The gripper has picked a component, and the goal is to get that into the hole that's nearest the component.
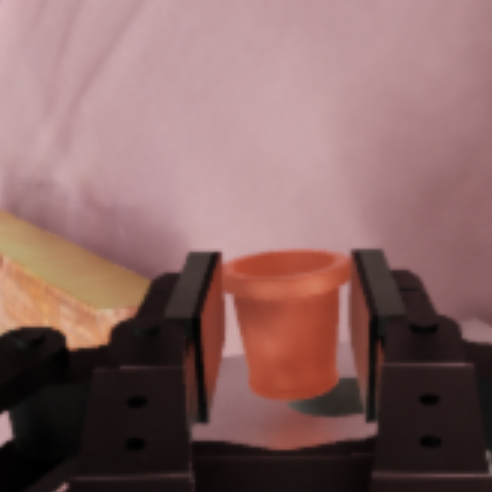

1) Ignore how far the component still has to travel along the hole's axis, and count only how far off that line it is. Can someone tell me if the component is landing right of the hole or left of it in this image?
It's landing left of it.
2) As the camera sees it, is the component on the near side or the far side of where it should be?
the near side
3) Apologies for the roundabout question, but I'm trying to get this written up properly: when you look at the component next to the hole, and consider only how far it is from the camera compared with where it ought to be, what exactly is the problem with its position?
It's too close to the camera
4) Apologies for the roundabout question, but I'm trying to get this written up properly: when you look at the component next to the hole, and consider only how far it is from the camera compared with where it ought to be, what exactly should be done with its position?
Move it farther from the camera
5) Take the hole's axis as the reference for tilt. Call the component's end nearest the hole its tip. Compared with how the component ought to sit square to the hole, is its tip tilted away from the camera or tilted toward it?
Away from the camera
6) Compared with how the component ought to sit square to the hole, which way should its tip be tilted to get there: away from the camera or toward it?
Toward it
